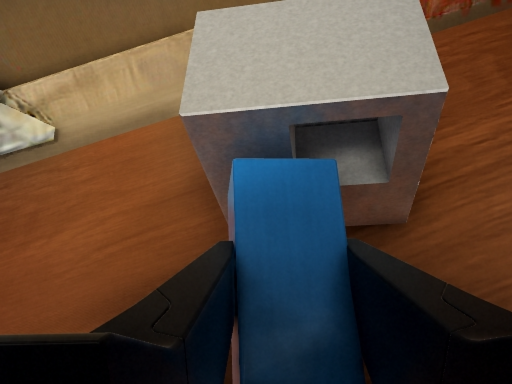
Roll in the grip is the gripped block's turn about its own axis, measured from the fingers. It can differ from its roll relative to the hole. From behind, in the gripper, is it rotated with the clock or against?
with
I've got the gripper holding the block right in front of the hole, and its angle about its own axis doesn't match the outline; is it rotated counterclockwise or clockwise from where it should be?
It's rotated 15° clockwise from where it should be.
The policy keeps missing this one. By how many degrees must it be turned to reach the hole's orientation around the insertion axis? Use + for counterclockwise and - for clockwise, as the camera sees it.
15°
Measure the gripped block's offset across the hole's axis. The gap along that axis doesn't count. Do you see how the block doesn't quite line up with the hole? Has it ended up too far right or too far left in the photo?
It's ended up too far left.
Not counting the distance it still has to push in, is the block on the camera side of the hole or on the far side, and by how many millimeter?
On the far side, 2.0 mm.
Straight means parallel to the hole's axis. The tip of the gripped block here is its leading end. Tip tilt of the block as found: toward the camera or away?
As found, the tip is tilted 13° toward the camera.
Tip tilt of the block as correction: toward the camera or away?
As correction, the tip should be tilted 13° away from the camera.
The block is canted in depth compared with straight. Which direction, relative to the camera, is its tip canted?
Toward the camera
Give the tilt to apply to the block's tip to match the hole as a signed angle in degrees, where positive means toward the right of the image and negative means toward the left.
+2°
